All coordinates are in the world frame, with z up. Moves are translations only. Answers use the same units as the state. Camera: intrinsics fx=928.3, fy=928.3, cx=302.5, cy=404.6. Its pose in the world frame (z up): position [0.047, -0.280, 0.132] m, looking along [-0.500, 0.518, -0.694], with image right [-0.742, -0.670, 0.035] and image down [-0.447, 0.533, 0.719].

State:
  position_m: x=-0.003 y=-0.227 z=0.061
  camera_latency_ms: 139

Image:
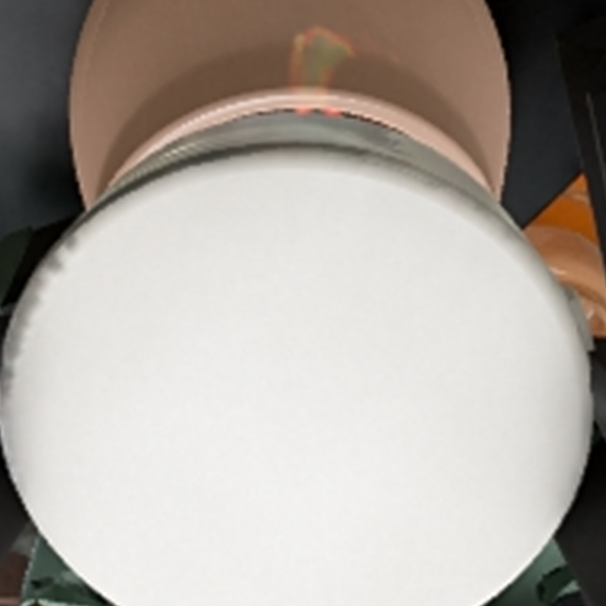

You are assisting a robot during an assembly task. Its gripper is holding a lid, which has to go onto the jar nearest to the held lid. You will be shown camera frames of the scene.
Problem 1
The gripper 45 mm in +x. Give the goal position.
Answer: x=0.042 y=-0.227 z=0.061

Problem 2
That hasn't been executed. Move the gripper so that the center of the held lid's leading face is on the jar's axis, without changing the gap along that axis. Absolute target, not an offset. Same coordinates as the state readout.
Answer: x=-0.001 y=-0.230 z=0.061

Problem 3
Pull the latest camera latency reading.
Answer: 139 ms
